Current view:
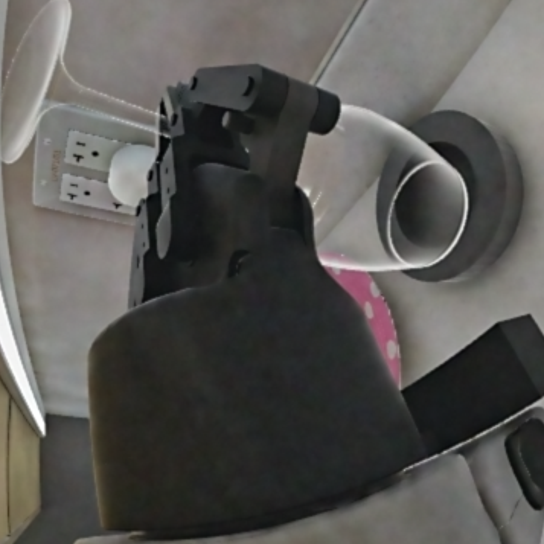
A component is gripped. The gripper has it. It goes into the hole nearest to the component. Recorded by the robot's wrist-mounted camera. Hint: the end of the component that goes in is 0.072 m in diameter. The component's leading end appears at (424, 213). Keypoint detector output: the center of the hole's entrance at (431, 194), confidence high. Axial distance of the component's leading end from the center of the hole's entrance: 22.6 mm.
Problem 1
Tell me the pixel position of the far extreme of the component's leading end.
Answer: (391, 206)
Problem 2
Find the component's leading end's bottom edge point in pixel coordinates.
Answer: (409, 266)
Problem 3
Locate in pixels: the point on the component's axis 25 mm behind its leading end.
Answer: (395, 204)
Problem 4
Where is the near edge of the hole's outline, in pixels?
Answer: (474, 200)
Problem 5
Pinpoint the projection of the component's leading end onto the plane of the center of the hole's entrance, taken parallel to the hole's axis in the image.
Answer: (447, 217)
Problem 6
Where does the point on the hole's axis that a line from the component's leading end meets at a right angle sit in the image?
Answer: (409, 189)
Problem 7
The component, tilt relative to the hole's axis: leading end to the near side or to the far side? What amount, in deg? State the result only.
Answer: Near side, 3 degrees
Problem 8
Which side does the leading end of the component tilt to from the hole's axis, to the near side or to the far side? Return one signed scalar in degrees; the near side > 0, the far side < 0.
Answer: 3
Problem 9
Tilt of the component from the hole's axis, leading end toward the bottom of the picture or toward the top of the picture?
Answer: Down
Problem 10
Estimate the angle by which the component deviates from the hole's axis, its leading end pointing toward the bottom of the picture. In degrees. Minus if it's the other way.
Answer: 6
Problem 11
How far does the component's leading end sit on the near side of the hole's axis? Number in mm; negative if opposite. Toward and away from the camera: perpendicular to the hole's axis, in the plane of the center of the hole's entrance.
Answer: 17.2
